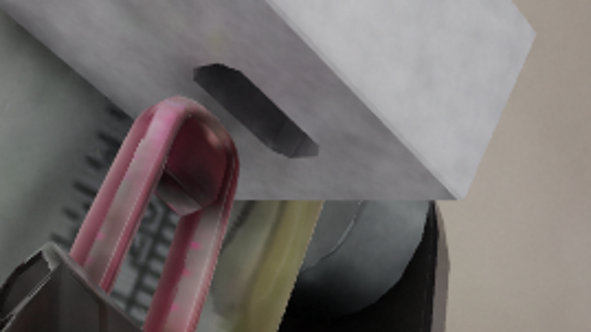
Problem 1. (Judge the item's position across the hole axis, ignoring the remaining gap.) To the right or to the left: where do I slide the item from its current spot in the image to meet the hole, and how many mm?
To the right, 7 mm
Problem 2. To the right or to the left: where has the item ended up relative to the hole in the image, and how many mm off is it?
To the left, 7 mm
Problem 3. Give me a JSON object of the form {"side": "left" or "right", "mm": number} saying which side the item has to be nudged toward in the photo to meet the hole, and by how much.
{"side": "right", "mm": 7}
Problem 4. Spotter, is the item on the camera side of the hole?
No
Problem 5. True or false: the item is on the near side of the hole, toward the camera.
False
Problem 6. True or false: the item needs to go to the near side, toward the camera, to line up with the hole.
True
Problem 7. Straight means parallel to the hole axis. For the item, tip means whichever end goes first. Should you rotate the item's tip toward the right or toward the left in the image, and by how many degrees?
Toward the right, 7°
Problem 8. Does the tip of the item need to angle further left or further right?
Further right
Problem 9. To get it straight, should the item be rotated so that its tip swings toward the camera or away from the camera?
Toward the camera
